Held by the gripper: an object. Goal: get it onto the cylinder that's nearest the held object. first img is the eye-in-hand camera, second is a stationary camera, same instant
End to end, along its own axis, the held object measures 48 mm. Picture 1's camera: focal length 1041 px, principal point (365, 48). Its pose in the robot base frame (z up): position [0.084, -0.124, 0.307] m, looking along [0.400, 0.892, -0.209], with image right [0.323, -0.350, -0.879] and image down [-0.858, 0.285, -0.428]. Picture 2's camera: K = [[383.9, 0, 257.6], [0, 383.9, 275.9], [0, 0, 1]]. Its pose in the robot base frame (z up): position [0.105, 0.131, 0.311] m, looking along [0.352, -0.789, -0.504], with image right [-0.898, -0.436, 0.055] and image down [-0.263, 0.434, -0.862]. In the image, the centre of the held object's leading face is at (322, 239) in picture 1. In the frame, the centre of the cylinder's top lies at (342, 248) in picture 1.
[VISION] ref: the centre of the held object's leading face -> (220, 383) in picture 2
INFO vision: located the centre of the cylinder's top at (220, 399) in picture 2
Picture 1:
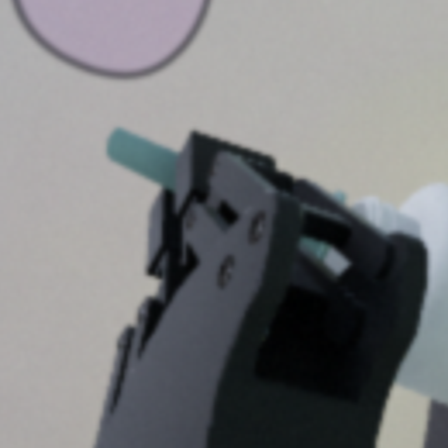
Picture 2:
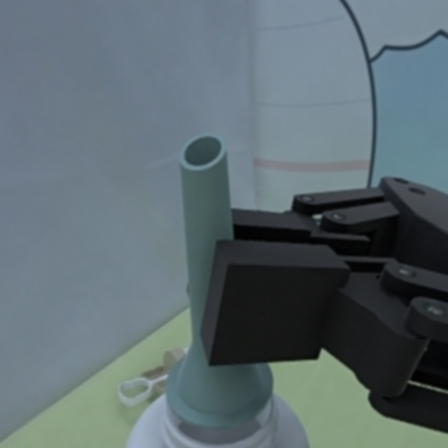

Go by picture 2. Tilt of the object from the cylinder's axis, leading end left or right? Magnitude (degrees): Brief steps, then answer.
Leading end at (220, 383)
30 mm back along its center line: (210, 254)
If it were straight, that would be at (220, 251)
The difference has a component of 10.4 px left
At about 6.19 px/mm, that's 10.4 / 6.19 = 1.7 mm
Its tail end leans asin(1.7 / 30) = 3° that way, so its leading end points right
Answer: right, 3 degrees
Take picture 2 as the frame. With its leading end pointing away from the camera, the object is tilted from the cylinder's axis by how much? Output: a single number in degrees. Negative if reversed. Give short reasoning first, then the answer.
If it were straight, the object would be seen about 44° from end-on
It's seen about 42° from end-on
Its tail end leans 44 - 42 = 2° toward the camera, so its leading end points away from the camera
Answer: 2
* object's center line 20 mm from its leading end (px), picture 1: (235, 199)
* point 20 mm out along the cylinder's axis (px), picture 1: (255, 210)
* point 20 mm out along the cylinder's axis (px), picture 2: (221, 323)
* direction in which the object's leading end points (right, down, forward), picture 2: [0.00, 0.85, 0.53]
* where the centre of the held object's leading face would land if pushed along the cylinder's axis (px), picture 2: (219, 399)
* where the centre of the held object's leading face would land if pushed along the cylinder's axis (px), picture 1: (342, 248)
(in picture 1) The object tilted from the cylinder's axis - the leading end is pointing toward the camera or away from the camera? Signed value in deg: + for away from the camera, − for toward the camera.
-3
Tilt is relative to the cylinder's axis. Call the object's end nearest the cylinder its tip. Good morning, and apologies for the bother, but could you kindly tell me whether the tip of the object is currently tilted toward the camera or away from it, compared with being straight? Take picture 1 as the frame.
Toward
